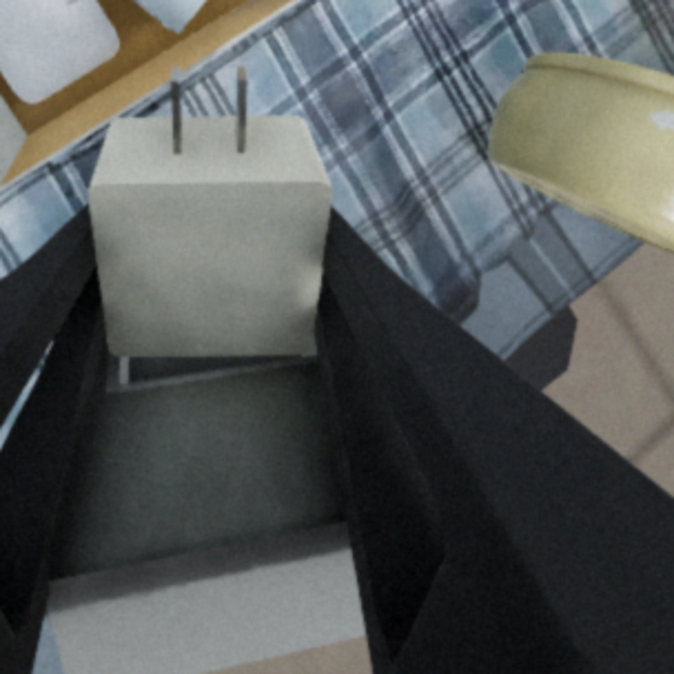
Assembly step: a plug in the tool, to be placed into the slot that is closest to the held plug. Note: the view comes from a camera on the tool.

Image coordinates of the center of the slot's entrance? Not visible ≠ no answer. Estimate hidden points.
(217, 316)
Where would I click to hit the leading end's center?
(209, 309)
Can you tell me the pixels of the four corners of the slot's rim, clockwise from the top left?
(123, 285), (294, 264), (328, 353), (118, 385)
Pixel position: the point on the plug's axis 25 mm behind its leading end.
(209, 233)
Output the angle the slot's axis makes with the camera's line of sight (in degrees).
36°
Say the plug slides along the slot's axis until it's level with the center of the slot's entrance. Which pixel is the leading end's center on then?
(209, 318)
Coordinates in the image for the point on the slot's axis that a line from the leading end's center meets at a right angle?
(217, 308)
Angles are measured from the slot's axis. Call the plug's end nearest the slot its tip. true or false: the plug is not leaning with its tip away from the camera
false
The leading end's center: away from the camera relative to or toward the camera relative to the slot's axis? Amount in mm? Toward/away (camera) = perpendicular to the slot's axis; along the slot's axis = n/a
Toward, 0.5 mm
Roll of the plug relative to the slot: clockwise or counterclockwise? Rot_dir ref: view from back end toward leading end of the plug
Clockwise
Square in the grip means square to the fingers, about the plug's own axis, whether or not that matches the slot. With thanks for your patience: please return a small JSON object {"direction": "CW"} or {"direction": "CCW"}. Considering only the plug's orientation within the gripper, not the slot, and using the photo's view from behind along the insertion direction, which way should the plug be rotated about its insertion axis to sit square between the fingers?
{"direction": "CW"}
